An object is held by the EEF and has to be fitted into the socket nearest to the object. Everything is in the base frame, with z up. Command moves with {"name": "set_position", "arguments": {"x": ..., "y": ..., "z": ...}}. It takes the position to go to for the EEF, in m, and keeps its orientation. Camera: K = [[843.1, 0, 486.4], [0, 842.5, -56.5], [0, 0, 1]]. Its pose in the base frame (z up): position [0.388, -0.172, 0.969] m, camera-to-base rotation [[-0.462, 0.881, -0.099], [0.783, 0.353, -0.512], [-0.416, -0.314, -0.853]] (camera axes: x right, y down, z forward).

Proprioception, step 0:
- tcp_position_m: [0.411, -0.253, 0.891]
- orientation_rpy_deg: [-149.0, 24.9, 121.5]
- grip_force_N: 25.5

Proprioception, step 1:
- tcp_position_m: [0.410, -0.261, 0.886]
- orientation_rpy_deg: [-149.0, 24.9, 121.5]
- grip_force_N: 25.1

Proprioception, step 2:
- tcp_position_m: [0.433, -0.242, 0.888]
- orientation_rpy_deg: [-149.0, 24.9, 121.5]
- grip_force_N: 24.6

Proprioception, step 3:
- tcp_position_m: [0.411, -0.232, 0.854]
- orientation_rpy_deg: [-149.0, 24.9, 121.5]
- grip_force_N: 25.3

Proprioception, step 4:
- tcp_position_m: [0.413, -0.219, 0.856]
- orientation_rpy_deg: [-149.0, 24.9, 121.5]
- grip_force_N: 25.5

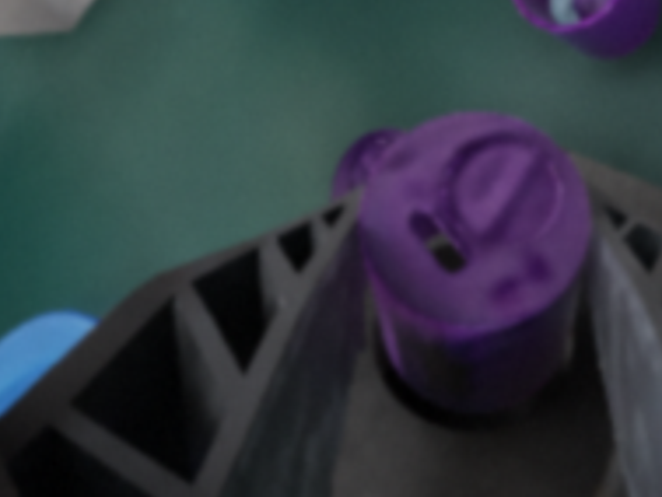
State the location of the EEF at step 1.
[0.410, -0.261, 0.886]
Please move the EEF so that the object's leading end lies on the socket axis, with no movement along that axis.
{"name": "set_position", "arguments": {"x": 0.414, "y": -0.219, "z": 0.856}}
